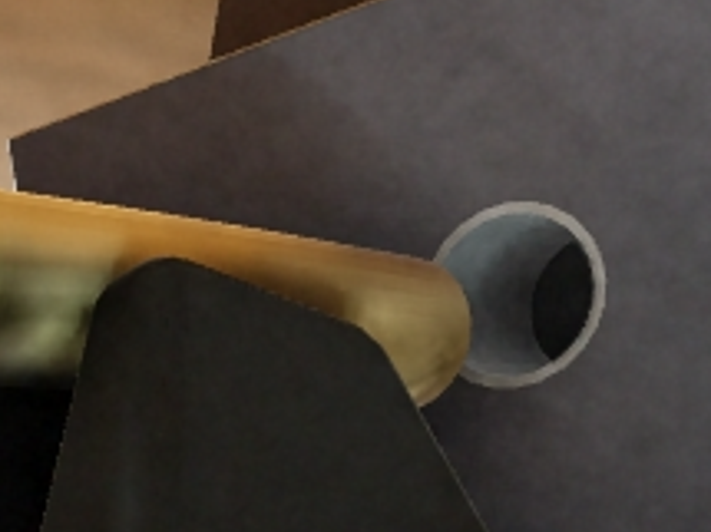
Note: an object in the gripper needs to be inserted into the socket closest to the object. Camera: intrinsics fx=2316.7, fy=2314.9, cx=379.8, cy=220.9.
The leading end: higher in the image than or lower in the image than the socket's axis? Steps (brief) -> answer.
Leading end at (413, 336), socket at (511, 294)
Gap along the axis ≈ 9.2 mm
Pushed straight in, it lands at (505, 342)
Its miss has a component of 48.2 px toward the bottom of the picture
Scale that way ≈ 18.81 px/mm
Offset = 48.2 / 18.81 = 2.6 mm
Answer: Lower
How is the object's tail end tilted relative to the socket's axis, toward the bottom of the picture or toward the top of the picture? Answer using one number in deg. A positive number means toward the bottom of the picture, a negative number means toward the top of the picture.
-1
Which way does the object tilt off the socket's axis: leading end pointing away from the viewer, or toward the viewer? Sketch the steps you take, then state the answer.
If it were straight, the object would be seen about 32° from end-on
It's seen about 37° from end-on
Its tail end leans 37 - 32 = 5° away from the viewer, so its leading end points toward the viewer
Answer: Toward
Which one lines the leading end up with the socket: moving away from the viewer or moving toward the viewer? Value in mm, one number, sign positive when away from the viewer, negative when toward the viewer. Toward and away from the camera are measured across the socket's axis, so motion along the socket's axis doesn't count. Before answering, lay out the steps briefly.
Leading end at (413, 336), socket at (511, 294)
Gap along the axis ≈ 9.2 mm
Pushed straight in, it lands at (505, 342)
Its miss has a component of 2.7 px away from the viewer
Scale that way ≈ 16.36 px/mm
Offset = 2.7 / 16.36 = 0.2 mm
Answer: -0.2
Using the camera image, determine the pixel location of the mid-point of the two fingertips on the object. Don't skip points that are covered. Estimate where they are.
(159, 338)
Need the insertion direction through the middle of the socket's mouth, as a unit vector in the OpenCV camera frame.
[0.54, 0.08, 0.84]
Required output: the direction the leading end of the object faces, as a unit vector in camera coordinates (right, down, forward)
[0.60, 0.10, 0.79]
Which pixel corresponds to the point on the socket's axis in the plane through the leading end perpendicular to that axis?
(420, 285)
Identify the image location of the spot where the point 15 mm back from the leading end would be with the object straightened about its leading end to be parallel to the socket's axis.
(233, 324)
